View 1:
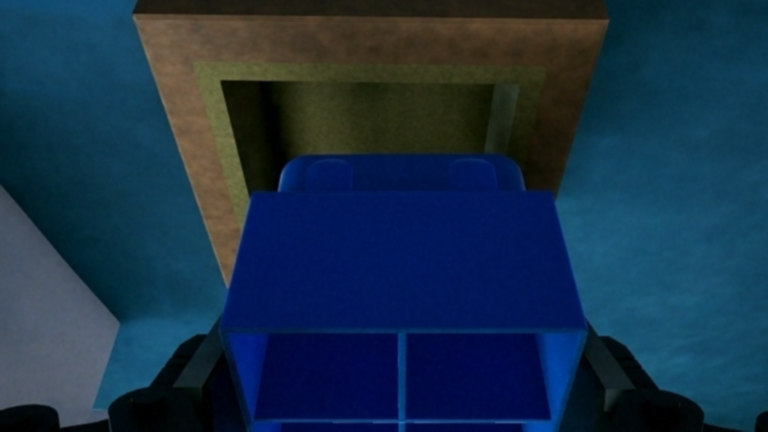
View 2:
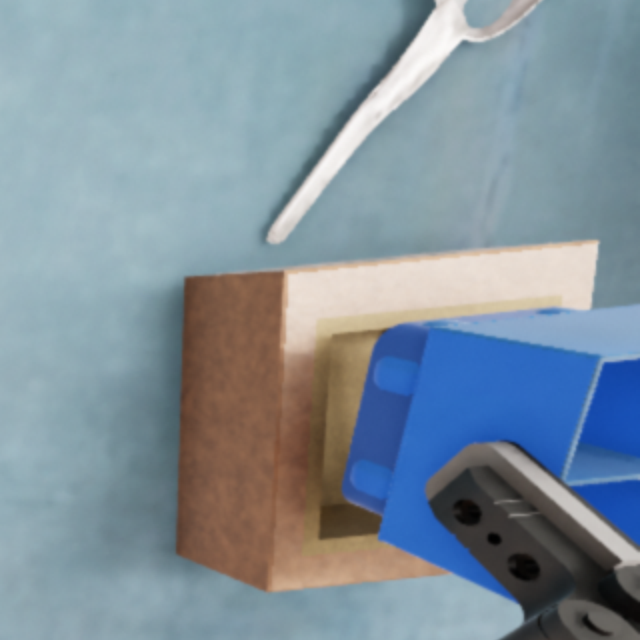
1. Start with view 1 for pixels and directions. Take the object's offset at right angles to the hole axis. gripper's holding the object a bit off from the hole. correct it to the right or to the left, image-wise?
to the left
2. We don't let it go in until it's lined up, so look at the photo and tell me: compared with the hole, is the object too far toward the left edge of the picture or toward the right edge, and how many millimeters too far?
Toward the right edge, 8.1 mm
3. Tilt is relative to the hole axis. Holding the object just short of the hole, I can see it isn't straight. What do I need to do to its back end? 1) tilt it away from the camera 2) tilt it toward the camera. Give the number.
1
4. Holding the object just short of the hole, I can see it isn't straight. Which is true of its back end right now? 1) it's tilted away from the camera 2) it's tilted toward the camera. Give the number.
2
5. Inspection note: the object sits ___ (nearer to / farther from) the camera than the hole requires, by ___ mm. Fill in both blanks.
Farther from, 8.7 mm
